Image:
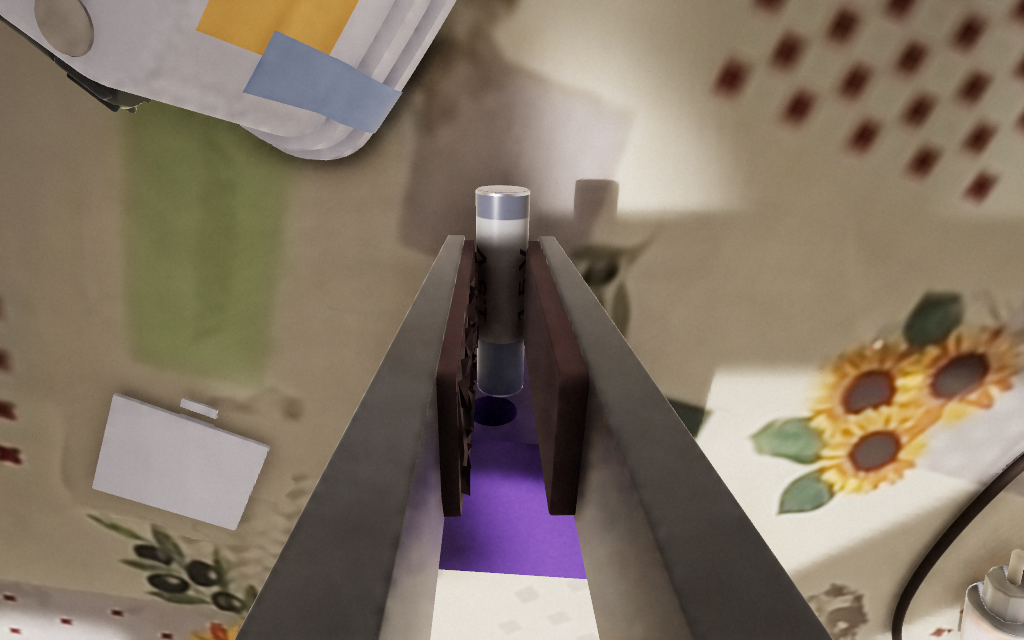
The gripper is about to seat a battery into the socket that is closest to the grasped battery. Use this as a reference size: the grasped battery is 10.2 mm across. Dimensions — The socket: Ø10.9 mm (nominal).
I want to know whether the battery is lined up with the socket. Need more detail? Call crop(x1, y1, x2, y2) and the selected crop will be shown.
crop(370, 220, 630, 480)
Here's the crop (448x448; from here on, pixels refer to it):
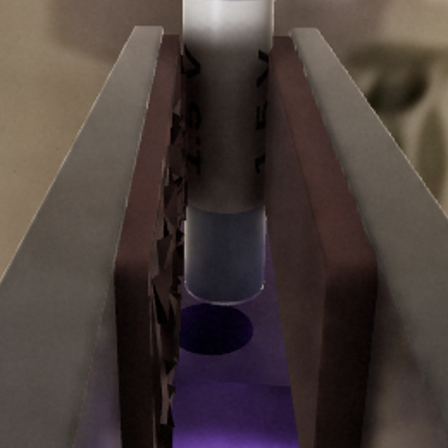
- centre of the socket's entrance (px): (210, 327)
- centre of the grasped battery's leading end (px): (224, 293)
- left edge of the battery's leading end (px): (185, 292)
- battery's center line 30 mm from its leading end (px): (227, 71)
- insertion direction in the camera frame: [-0.05, 0.91, 0.42]
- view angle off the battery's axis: 57.8°
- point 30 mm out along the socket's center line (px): (219, 105)
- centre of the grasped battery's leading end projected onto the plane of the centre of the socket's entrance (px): (223, 308)
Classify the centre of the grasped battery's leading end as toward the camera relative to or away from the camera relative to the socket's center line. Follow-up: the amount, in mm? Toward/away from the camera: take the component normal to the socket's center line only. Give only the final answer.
away, 4.3 mm
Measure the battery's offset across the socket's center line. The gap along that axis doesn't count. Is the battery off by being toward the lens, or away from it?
Away from the lens, 4.3 mm.
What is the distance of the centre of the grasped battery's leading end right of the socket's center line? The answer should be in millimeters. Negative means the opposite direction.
+1.6
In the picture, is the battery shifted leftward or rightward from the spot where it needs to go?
It's shifted rightward.
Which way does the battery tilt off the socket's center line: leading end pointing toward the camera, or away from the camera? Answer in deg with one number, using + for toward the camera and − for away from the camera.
+1.7
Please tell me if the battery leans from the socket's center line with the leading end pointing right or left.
right
